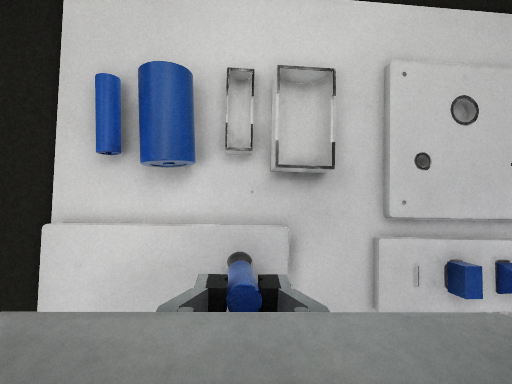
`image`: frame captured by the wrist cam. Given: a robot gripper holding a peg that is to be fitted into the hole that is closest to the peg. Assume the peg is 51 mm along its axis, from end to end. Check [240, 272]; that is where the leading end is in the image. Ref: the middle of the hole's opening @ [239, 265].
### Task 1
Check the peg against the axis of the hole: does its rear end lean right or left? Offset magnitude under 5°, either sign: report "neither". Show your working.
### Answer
Leading end at [240, 272]
50 mm back along its center line: [244, 301]
If it were straight, that would be at [244, 299]
The difference has a component of 0.1 px left
At about 2.23 px/mm, that's 0.1 / 2.23 = 0.0 mm
Its rear end leans asin(0.0 / 50) = 0° that way
=> neither
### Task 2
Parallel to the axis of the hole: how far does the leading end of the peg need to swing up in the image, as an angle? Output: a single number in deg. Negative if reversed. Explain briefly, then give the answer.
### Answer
Leading end at [240, 272]
50 mm back along its center line: [244, 301]
If it were straight, that would be at [244, 299]
The difference has a component of 1.6 px down in the image
At about 2.27 px/mm, that's 1.6 / 2.27 = 0.7 mm
Its rear end leans asin(0.7 / 50) = 1° that way, so its leading end points up in the image
=> -1
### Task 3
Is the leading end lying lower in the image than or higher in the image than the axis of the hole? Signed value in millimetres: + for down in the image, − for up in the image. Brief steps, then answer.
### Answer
Leading end at [240, 272], hole at [239, 265]
Gap along the axis ≈ 3.3 mm
Pushed straight in, it lands at [240, 271]
Its miss has a component of 6.4 px down in the image
Scale that way ≈ 1.59 px/mm
Offset = 6.4 / 1.59 = 4.0 mm
=> 4.0
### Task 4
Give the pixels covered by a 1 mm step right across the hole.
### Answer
1.6
